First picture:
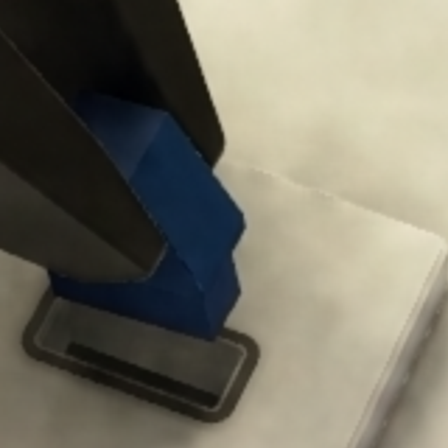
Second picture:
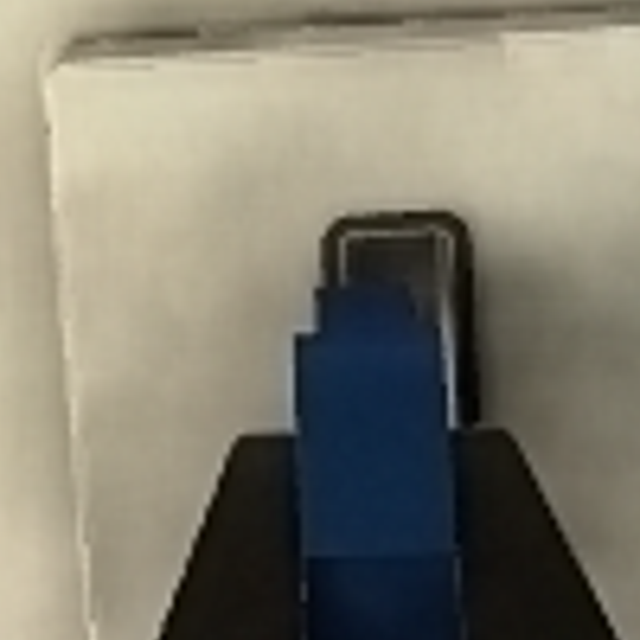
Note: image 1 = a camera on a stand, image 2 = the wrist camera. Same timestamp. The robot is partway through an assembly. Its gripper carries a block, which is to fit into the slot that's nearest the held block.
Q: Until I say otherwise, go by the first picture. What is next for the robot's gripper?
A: Tilt the block's back end 9.2° right and 5.1° towards the camera, pivoting on its leading end. Move the block 0.7 mm left and 3.0 mm towards the camera. Then slide it straight in.
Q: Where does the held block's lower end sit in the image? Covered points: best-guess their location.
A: [147, 294]
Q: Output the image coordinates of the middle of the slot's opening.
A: [140, 346]
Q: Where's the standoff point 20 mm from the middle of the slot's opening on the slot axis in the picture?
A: [139, 239]
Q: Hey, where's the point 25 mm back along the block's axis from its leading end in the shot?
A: [105, 138]
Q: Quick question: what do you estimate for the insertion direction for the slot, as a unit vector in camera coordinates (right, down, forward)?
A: [-0.05, 0.56, 0.83]
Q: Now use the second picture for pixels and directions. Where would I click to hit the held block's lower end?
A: [365, 396]
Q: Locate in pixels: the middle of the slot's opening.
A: [402, 362]
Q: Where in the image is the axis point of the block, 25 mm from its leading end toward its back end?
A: [380, 617]
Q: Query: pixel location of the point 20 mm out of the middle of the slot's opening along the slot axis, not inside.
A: [422, 466]
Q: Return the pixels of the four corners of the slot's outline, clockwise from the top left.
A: [344, 239], [446, 233], [459, 482], [359, 489]
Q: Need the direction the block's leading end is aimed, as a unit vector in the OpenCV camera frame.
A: [-0.03, -0.32, 0.95]
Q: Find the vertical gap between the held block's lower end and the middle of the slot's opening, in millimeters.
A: 5.2 mm
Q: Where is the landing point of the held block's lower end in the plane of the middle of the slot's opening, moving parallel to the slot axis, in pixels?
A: [362, 372]
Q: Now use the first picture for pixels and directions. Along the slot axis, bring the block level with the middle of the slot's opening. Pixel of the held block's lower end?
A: [147, 321]
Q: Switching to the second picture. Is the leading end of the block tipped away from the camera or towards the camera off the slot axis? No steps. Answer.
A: Towards
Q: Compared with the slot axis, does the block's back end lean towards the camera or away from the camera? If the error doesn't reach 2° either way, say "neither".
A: Away
